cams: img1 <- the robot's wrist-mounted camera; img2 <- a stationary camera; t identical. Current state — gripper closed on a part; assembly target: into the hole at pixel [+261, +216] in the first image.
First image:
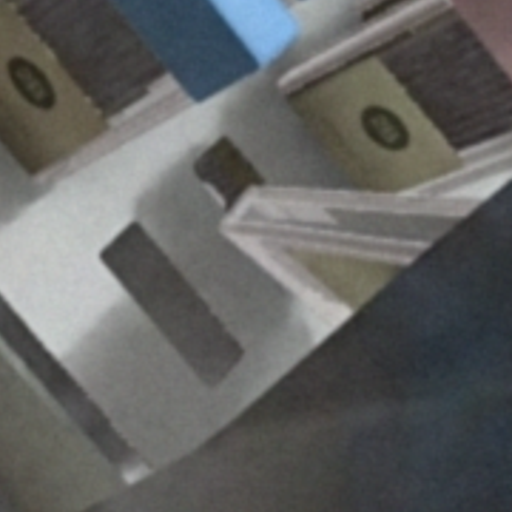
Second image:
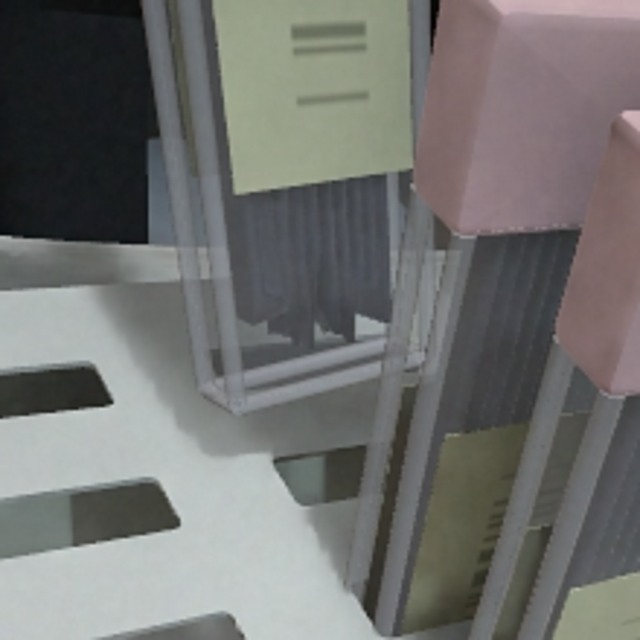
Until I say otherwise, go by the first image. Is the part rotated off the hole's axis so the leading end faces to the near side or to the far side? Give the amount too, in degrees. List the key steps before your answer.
Leading end at (298, 264)
20 mm back along its center line: (381, 279)
If it were straight, that would be at (417, 225)
The difference has a component of 45.2 px to the near side
At about 9.49 px/mm, that's 45.2 / 9.49 = 4.8 mm
Its tail end leans asin(4.8 / 20) = 14° that way, so its leading end points to the far side
Final answer: 14° to the far side
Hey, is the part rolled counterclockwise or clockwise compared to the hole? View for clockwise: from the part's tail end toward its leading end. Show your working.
Across its leading end, its midline runs from (281, 286) to (315, 242)
Matched to the hole, that would run from (277, 283) to (319, 246)
So it's rolled about 11° counterclockwise
Final answer: counterclockwise
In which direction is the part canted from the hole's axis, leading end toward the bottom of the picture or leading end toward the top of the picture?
up
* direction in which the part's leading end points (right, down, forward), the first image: [-0.30, -0.11, 0.95]
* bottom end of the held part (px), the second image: (322, 379)
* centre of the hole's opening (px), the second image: (389, 466)
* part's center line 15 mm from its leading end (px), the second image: (305, 163)
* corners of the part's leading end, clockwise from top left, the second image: (193, 396), (396, 343), (440, 364), (236, 421)
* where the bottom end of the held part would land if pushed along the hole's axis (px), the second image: (314, 444)
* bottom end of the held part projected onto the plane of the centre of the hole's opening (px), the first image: (267, 274)
